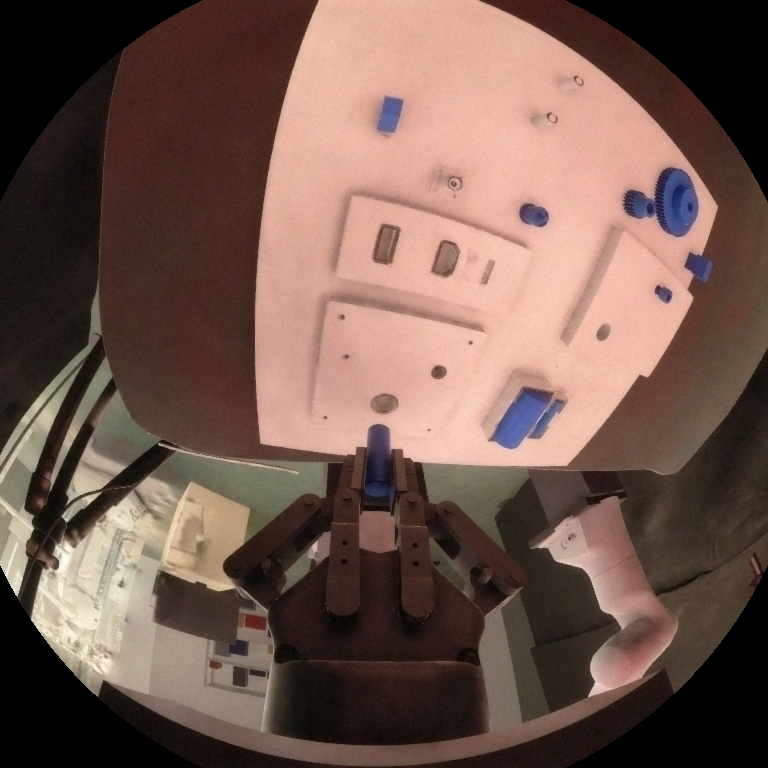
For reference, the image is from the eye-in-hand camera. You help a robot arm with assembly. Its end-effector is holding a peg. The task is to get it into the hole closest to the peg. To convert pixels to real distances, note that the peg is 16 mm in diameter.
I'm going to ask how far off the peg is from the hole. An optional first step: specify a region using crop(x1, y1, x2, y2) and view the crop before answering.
crop(300, 350, 460, 510)
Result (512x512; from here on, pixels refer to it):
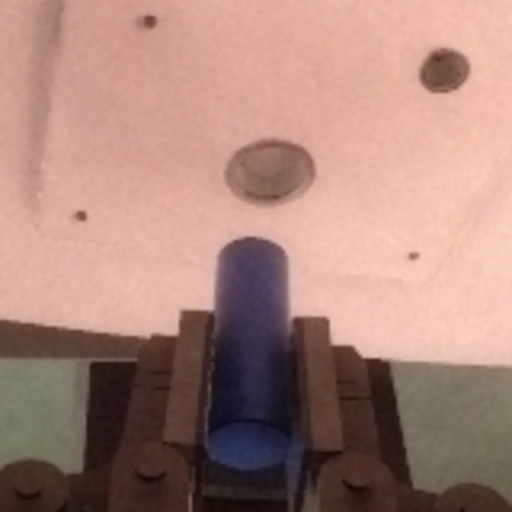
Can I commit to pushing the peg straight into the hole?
Not yet. Tilt the peg's back end 4° right and 5° to the far side, pivoting on its leading end. Move the peg 5.9 mm right and 2.7 mm to the far side. Then guide it straight in.
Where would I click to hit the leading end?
[252, 262]
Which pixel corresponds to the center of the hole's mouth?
[270, 173]
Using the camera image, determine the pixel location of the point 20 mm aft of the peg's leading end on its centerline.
[251, 329]
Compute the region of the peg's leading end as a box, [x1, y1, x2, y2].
[216, 235, 289, 288]
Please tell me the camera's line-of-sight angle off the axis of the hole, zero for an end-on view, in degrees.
43
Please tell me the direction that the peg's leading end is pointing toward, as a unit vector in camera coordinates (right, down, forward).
[0.00, -0.55, 0.83]
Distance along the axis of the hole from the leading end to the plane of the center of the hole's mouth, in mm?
31.1 mm
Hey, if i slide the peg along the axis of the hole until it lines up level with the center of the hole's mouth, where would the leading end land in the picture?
[245, 167]
